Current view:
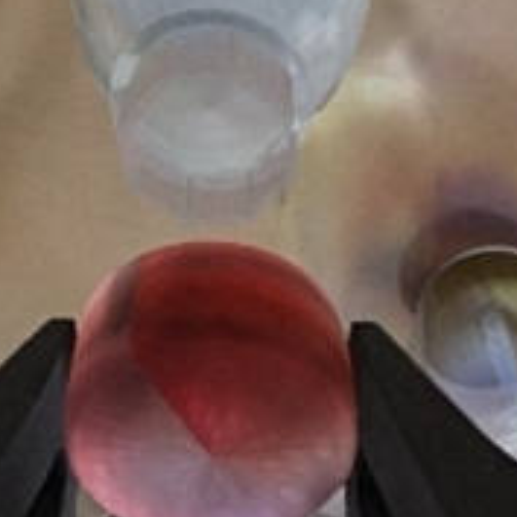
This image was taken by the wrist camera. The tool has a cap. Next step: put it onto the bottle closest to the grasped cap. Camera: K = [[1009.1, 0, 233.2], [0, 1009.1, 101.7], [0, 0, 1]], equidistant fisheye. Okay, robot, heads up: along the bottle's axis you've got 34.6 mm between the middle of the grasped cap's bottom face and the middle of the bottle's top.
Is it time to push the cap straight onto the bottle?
No. Tilt the cap's rear end 3° farther from the camera, pivoting on its leading end. Shift the cap 1.7 mm left and 7.0 mm closer to the camera. Then slide it straight on.
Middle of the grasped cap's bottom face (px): (212, 355)
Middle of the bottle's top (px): (207, 153)
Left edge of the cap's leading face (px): (75, 349)
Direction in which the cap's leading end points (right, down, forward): [-0.01, -0.42, 0.91]
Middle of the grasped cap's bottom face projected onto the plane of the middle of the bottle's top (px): (218, 194)
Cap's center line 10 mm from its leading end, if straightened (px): (210, 415)
